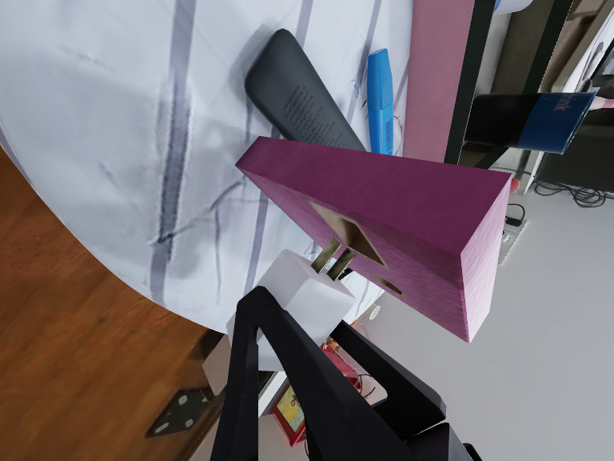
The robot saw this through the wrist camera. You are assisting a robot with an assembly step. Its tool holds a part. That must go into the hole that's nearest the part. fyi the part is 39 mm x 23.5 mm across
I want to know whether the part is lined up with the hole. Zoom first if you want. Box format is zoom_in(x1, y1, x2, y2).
zoom_in(160, 161, 460, 461)
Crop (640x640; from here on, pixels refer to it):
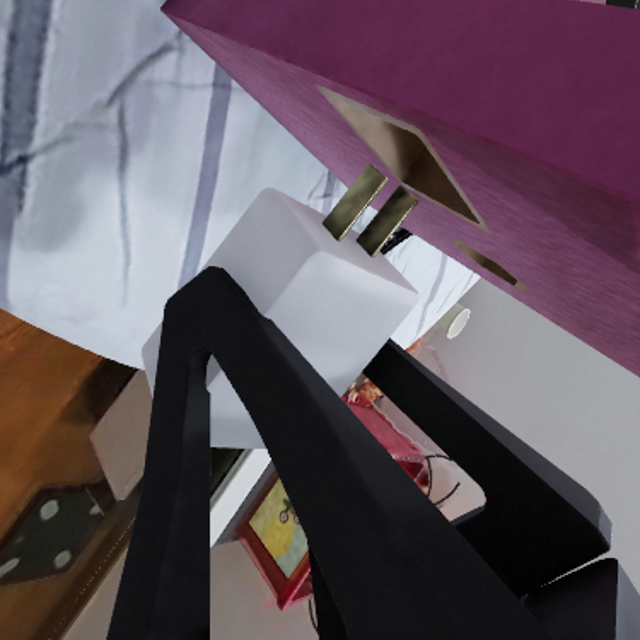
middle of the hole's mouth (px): (408, 163)
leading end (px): (394, 182)
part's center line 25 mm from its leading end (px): (325, 270)
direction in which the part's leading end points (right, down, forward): [0.61, -0.79, -0.09]
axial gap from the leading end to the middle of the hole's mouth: 5 mm
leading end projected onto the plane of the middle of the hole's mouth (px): (406, 165)
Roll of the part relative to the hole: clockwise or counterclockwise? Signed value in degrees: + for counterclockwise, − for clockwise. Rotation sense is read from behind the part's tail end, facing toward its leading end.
5
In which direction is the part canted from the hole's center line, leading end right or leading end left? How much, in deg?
2° right
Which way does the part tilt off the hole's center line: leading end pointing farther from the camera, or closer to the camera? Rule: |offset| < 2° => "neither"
closer
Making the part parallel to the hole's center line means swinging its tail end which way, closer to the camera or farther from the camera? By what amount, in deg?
12° closer
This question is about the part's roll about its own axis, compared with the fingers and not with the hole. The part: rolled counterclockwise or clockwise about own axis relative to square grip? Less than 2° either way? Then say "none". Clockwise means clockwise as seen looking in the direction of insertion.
counterclockwise
